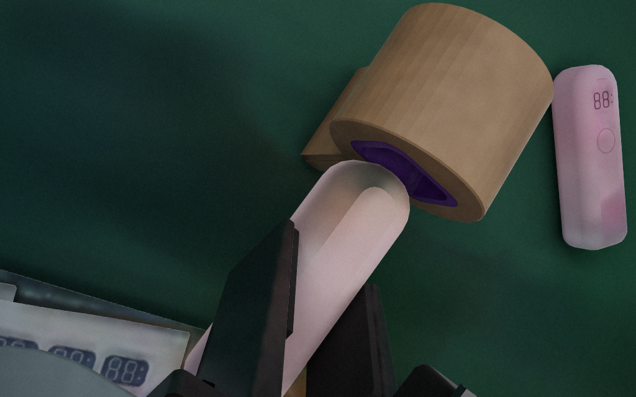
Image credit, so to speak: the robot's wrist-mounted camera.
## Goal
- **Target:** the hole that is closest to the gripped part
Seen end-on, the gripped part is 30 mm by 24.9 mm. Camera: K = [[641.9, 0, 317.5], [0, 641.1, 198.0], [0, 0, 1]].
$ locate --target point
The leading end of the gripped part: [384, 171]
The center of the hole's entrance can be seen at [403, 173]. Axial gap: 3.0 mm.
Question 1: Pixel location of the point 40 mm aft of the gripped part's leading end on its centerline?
[315, 265]
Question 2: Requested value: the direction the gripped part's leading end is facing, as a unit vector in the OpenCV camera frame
[0.59, -0.80, 0.11]
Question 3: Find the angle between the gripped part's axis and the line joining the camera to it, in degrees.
79°
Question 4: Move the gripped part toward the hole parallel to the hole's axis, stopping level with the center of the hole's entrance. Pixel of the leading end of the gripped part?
[389, 164]
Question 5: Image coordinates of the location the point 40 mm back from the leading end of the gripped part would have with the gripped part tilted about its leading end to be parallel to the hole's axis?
[322, 269]
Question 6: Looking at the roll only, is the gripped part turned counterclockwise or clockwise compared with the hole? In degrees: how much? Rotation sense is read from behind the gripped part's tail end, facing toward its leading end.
counterclockwise, 6°
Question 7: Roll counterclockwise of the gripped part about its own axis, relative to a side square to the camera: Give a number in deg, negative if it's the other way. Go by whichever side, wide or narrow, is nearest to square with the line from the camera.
-23
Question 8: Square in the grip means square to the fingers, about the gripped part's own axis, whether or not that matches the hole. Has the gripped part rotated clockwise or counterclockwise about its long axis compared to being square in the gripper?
clockwise
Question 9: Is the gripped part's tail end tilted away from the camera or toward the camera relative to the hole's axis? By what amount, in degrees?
away, 5°
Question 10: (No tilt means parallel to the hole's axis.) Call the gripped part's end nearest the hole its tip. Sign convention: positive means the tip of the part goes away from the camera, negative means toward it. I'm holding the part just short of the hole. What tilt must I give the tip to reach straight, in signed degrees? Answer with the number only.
5
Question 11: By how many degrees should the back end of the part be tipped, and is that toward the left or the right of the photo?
4°, toward the right.
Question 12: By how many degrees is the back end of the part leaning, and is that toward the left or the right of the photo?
4°, toward the left.
